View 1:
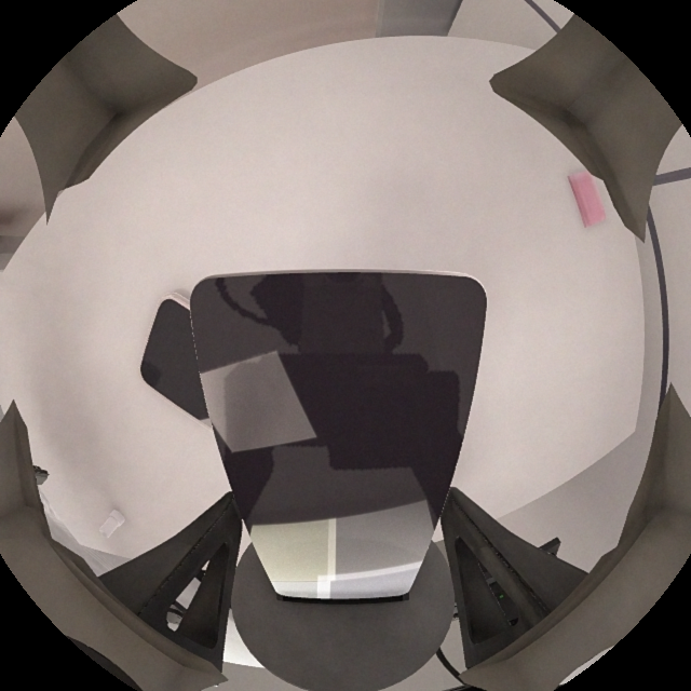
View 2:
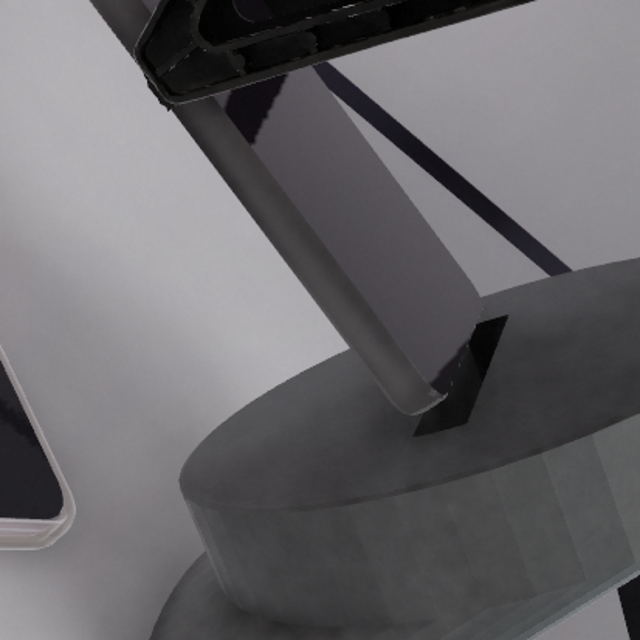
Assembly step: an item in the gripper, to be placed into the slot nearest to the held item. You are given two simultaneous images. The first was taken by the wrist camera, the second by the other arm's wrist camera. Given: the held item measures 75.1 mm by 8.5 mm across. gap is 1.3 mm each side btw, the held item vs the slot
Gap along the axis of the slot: 3 mm
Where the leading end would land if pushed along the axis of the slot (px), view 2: [456, 372]
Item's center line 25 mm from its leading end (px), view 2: [384, 269]
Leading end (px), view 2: [452, 360]
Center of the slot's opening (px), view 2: [465, 370]
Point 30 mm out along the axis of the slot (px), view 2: [419, 243]
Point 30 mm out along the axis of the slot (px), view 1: [342, 591]
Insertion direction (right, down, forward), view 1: [-0.01, 0.83, 0.56]
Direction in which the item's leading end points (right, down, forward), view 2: [0.61, 0.79, 0.06]
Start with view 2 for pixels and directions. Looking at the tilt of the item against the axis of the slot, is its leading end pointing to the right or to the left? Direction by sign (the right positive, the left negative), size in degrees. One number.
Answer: 15.8
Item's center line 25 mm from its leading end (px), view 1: [342, 577]
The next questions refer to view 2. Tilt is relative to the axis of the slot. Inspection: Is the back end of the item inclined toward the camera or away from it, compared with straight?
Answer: The back end is inclined 3.2° away from the camera.
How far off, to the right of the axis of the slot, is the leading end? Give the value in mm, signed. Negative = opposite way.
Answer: -2
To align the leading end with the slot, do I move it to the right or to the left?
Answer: Right
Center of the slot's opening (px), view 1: [342, 596]
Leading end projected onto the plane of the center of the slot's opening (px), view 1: [342, 593]
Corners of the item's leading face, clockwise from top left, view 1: [283, 584], [401, 583], [403, 595], [282, 595]
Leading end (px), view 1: [342, 592]
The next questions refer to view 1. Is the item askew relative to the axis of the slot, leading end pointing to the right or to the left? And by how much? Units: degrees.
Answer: Right, 0.6°
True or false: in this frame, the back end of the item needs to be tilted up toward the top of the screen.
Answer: False
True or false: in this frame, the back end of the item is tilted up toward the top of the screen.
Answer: True
